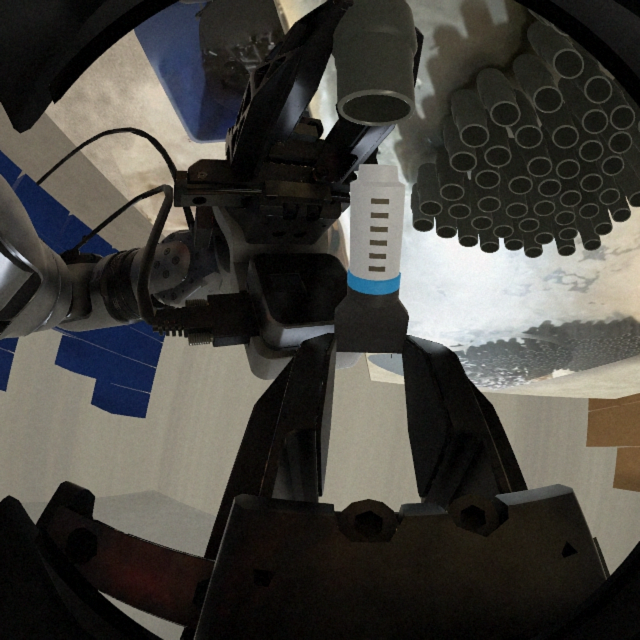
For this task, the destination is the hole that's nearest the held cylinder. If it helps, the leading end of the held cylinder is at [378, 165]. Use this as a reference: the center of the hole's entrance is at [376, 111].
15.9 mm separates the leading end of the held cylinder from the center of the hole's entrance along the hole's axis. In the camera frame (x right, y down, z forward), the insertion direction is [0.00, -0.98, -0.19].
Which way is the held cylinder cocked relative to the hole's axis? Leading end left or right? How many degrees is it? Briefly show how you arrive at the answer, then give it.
Leading end at [378, 165]
50 mm back along its center line: [370, 329]
If it were straight, that would be at [375, 353]
The difference has a component of 6.8 px left
At about 3.4 px/mm, that's 6.8 / 3.4 = 2.0 mm
Its rear end leans asin(2.0 / 50) = 2° that way, so its leading end points right
Answer: right, 2 degrees
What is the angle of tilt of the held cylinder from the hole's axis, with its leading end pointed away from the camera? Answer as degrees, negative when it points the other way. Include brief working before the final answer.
If it were straight, the held cylinder would be seen about 72° from end-on
It's seen about 93° from end-on
Its rear end leans 93 - 72 = 21° away from the camera, so its leading end points towards the camera
Answer: -21
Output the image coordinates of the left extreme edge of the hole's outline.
[342, 112]
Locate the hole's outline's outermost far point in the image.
[377, 124]
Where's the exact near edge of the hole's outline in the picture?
[375, 95]
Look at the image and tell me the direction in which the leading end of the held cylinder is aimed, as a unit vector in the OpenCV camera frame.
[-0.02, -0.86, -0.51]
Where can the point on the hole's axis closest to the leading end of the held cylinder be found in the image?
[378, 164]
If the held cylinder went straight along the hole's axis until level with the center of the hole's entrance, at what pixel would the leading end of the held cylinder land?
[376, 112]
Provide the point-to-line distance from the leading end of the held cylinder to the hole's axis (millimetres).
0.6 mm
